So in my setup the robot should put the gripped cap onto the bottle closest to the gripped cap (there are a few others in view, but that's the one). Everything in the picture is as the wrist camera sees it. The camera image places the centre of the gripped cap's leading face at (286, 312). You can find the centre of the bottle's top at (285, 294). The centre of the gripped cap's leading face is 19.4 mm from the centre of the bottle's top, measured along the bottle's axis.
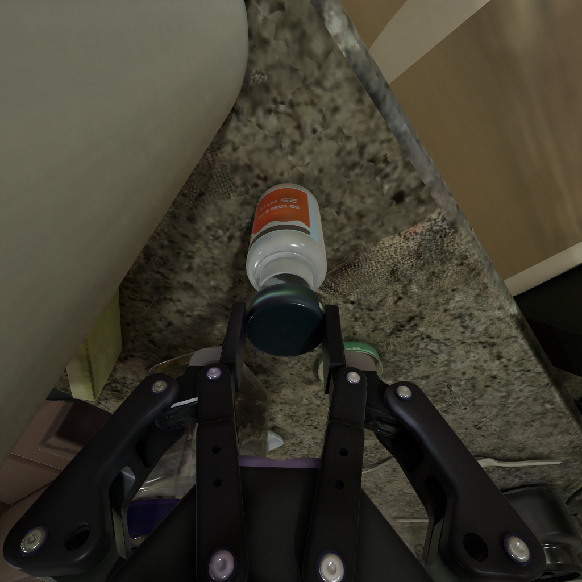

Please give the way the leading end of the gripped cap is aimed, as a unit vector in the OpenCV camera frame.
[-0.01, -0.64, 0.76]
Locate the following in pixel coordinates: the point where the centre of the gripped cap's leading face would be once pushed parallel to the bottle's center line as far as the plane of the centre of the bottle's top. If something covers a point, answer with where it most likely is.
(286, 289)
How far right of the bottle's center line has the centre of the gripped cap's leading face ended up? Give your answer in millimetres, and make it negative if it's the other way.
0.4
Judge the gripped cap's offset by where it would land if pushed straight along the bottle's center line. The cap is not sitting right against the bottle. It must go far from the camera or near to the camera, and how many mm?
Far from the camera, by 3.6 mm.
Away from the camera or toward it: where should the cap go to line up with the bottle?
Away from it
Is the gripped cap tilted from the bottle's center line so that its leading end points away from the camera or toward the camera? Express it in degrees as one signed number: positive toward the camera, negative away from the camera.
1
